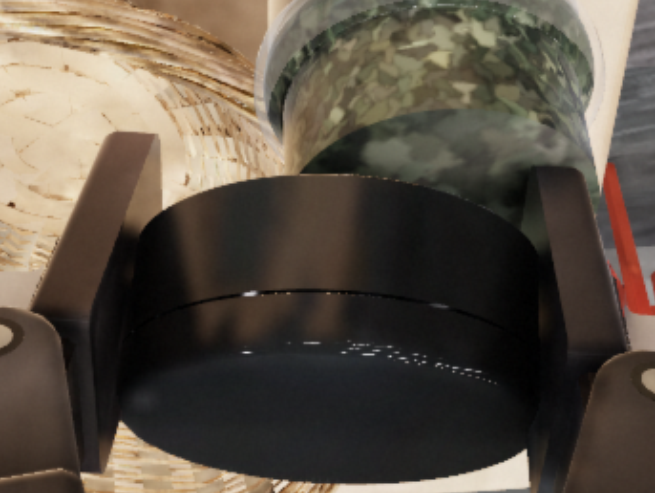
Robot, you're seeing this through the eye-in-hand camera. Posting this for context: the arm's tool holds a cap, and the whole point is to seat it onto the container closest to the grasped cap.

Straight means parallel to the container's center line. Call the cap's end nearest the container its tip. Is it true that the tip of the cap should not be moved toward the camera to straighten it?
Yes
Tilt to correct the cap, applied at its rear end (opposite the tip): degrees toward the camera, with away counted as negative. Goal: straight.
8°
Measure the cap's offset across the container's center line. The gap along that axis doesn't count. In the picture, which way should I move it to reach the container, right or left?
right
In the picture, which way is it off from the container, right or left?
left
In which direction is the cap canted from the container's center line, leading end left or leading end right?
right
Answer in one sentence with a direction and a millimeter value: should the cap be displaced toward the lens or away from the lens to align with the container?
It should be displaced 3.7 mm away from the lens.
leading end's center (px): (339, 274)
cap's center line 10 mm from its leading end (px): (335, 350)
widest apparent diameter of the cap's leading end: 409 px
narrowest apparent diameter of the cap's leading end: 176 px
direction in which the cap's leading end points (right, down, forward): [0.02, -0.88, 0.48]
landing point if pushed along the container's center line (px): (336, 204)
